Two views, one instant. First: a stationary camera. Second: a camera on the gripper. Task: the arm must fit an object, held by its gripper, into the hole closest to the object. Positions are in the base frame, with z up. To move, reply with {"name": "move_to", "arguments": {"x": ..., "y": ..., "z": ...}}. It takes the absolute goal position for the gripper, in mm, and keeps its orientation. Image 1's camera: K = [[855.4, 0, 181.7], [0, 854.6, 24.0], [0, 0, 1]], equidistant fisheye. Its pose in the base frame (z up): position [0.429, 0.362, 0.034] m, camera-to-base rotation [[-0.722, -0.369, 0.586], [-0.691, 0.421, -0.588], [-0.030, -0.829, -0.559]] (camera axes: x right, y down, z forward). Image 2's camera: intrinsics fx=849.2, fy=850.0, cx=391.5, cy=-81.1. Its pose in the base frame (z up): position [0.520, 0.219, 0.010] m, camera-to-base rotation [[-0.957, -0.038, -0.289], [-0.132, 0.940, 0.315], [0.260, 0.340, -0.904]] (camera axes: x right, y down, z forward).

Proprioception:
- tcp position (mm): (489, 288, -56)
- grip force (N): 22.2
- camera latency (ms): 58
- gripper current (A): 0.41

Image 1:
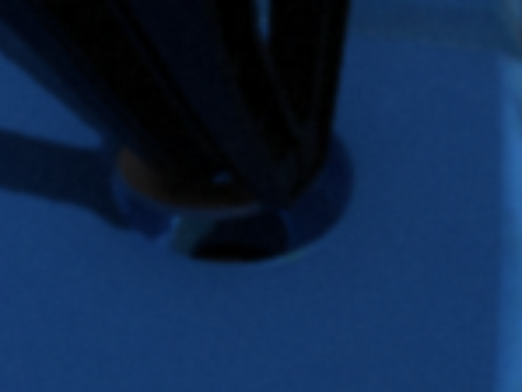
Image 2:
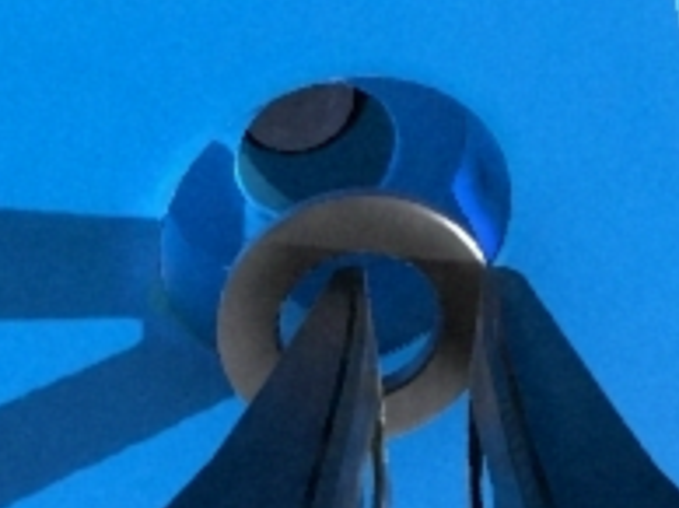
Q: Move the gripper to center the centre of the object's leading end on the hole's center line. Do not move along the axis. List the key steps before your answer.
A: Now at (489, 288, -56)
Move by (1, -6, 0)
x: 489 + 1 = 490
y: 288 - 6 = 282
z: -56 + 0 = -56
So: {"name": "move_to", "arguments": {"x": 490, "y": 282, "z": -56}}
